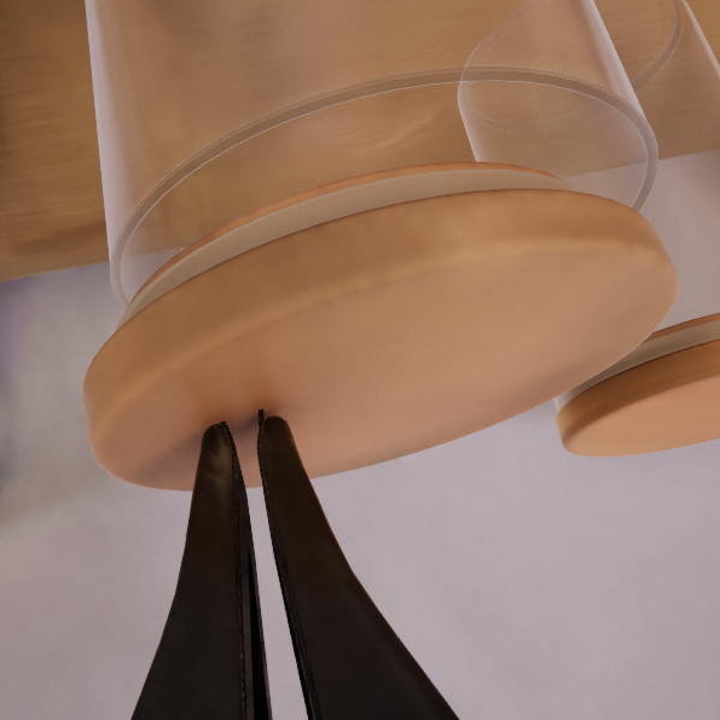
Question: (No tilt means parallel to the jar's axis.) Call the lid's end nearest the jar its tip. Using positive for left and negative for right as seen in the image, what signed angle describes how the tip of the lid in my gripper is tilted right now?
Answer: 3.1°
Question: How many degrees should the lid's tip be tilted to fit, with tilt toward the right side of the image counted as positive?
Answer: 3.1°
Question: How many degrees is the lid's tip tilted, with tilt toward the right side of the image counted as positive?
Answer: -3.1°
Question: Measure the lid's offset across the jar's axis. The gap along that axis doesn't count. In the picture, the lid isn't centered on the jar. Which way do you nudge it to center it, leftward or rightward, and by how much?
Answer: Rightward, 6.6 mm
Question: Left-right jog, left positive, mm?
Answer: -6.6 mm
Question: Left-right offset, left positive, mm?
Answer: 6.6 mm
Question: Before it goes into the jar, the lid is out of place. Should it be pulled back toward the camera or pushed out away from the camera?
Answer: Pulled back
